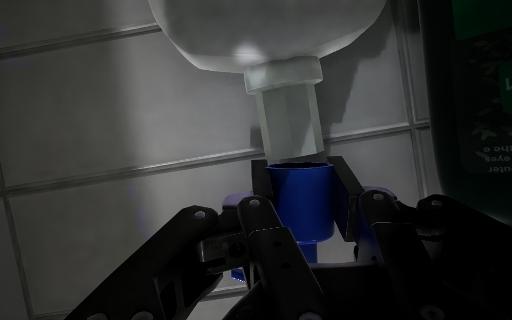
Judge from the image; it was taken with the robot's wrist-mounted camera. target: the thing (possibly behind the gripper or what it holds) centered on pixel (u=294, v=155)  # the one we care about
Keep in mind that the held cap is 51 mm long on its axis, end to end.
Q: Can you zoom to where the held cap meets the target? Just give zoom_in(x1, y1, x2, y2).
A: zoom_in(210, 130, 370, 290)
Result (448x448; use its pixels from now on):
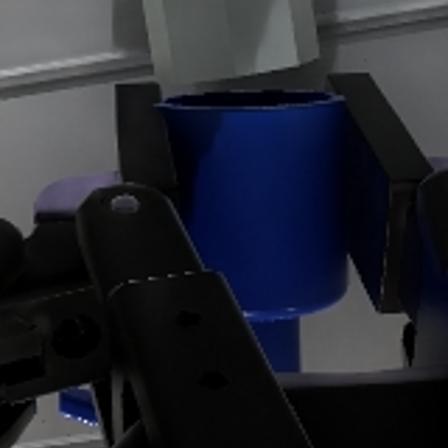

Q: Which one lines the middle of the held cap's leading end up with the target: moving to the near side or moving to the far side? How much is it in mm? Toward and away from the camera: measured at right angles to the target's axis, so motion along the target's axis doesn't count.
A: Hard to tell from this view: probably between 6.0 mm to the near side and 18.0 mm to the far side. I'd look again from closer, or from another side.

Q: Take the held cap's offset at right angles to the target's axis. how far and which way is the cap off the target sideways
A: 0.8 mm right

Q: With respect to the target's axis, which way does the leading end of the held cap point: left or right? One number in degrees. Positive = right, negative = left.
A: +7

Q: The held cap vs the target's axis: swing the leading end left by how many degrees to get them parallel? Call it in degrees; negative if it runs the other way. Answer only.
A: +7

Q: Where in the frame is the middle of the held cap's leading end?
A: (247,98)

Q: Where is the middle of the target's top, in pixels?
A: (237,70)

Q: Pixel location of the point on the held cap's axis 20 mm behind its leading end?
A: (251,225)

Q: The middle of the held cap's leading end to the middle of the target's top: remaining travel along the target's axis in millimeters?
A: 4.7 mm

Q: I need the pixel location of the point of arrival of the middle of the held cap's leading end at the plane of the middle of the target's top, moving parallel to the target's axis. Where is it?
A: (242,68)
